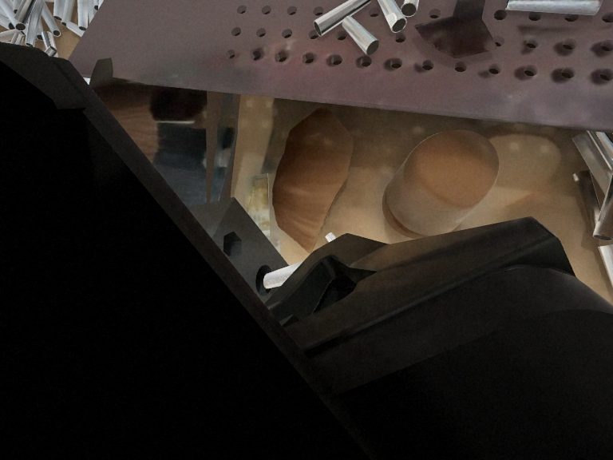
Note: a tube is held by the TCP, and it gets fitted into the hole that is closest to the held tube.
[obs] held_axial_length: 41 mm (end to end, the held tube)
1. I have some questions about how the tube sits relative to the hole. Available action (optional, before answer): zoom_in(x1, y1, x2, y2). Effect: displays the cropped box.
zoom_in(210, 240, 310, 340)
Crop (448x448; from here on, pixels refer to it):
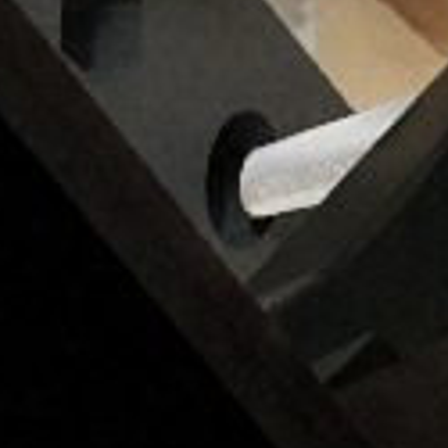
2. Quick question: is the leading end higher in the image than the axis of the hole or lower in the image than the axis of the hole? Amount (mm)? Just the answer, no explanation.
0.3 mm lower
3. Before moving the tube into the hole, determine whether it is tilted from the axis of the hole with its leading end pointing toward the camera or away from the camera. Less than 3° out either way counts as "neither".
away
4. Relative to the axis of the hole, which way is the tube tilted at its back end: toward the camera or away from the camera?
toward
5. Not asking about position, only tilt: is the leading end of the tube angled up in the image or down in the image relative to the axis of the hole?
down
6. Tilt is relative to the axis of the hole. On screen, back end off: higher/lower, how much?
Higher, 8.1°
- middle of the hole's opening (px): [245, 179]
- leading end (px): [260, 181]
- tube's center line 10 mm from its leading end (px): [337, 159]
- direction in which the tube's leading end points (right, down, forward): [-0.72, 0.28, 0.64]
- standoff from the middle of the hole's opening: 1.4 mm
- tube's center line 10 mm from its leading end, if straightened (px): [356, 175]
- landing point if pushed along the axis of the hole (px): [247, 182]
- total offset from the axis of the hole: 0.4 mm
